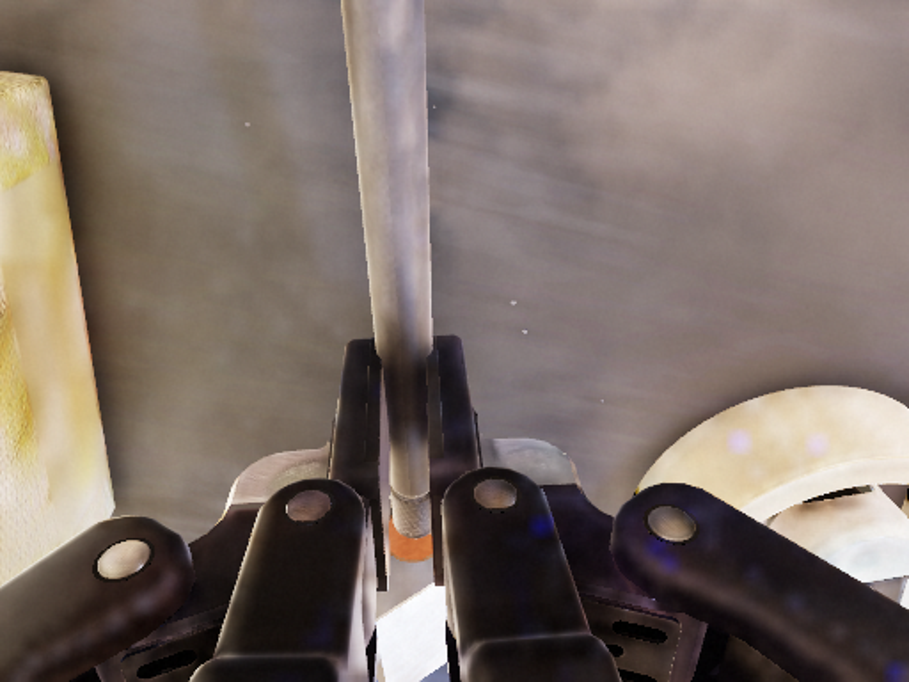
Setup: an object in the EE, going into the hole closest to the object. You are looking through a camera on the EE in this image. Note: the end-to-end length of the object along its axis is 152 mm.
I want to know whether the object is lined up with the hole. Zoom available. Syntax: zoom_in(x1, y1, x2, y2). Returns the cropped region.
zoom_in(320, 390, 510, 580)
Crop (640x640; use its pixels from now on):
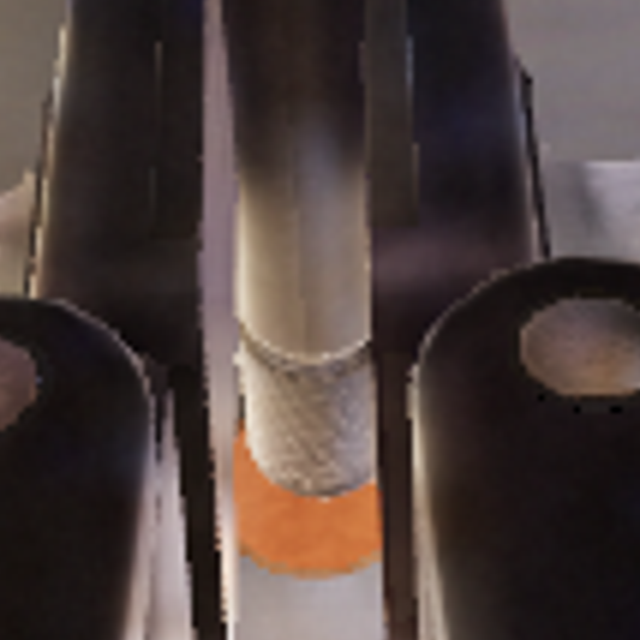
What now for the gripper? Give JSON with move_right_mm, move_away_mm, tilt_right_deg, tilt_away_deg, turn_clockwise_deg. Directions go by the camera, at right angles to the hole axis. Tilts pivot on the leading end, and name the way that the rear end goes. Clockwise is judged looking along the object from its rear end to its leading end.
{"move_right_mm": -0.4, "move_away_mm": 0.3, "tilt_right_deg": -1, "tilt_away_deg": 0, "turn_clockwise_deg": 0}
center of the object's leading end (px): [321, 444]
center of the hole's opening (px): [318, 481]
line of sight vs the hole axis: 32°
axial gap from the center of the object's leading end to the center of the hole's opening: 4.6 mm
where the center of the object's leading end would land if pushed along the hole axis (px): [325, 484]
